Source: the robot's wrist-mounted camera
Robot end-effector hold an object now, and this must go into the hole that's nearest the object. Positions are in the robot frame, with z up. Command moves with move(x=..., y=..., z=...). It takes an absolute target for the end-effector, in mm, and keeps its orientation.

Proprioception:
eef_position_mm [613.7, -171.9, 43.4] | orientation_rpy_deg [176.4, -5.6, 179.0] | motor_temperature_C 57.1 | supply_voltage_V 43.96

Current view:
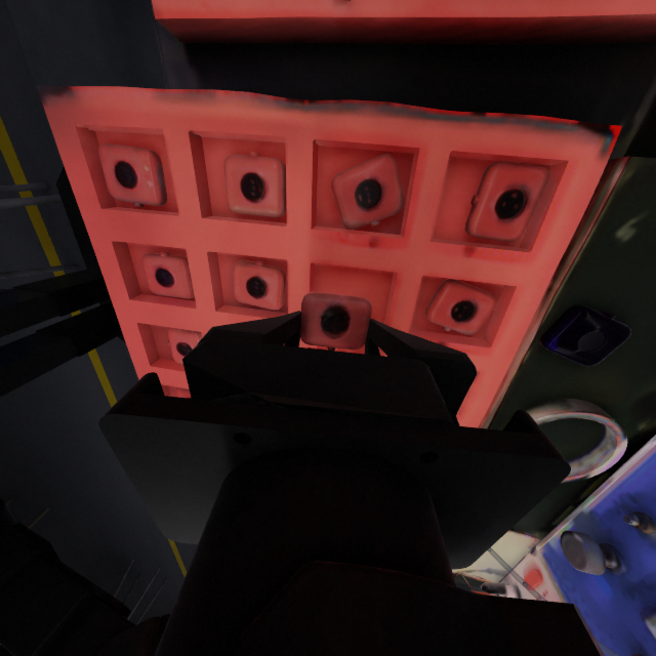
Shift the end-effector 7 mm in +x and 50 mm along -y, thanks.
move(x=620.7, y=-221.9, z=43.4)
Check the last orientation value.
[176.4, -5.6, 179.0]
